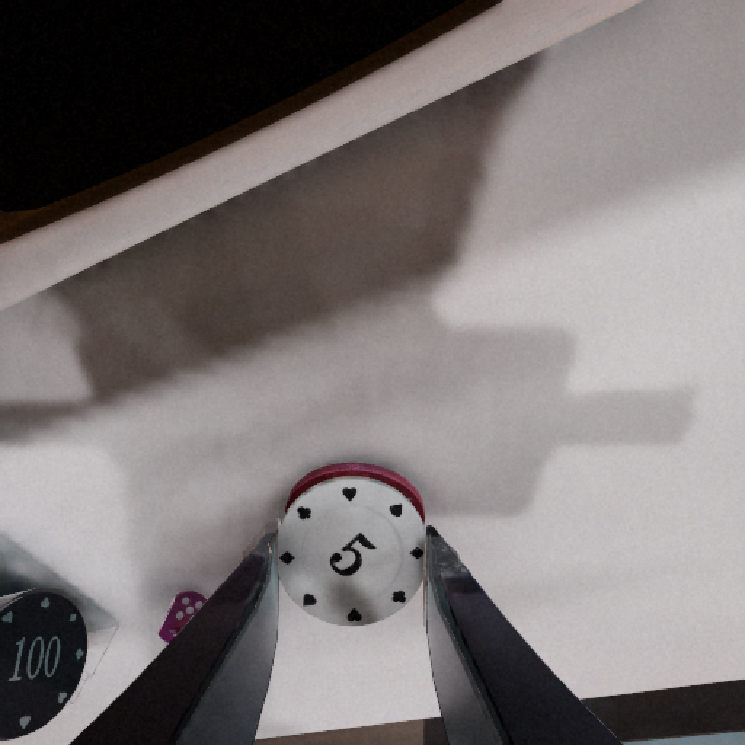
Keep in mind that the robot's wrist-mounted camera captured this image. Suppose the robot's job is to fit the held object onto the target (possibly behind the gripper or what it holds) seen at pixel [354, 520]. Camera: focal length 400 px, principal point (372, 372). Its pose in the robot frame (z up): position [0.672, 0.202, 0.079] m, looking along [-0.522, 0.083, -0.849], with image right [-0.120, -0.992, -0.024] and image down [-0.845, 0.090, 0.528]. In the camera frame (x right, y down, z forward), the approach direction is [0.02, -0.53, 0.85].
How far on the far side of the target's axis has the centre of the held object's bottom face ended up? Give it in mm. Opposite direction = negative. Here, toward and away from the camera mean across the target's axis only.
-0.4
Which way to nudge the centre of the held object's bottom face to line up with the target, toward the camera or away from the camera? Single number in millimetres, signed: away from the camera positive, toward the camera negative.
0.4
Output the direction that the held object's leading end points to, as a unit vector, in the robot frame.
[-0.44, 0.08, -0.89]
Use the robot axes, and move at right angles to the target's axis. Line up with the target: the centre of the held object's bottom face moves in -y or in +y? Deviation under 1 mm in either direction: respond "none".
none
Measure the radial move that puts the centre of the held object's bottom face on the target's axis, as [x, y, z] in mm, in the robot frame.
[-0.4, -0.1, 0.0]
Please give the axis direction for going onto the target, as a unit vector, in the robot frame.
[0.00, 0.00, -1.00]
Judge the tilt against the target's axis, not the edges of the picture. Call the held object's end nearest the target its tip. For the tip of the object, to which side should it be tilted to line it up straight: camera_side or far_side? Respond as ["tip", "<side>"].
["tip", "camera_side"]
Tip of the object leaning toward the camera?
No
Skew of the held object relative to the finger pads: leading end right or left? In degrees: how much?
Hard to tell from this view: somewhere between 15.0° left and 15.0° right. A closer look or another angle would help.
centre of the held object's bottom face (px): (352, 548)
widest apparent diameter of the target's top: 140 px
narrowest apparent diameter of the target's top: 92 px
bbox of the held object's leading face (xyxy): [276, 475, 427, 619]
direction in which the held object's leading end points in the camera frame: [-0.01, -0.09, 1.00]
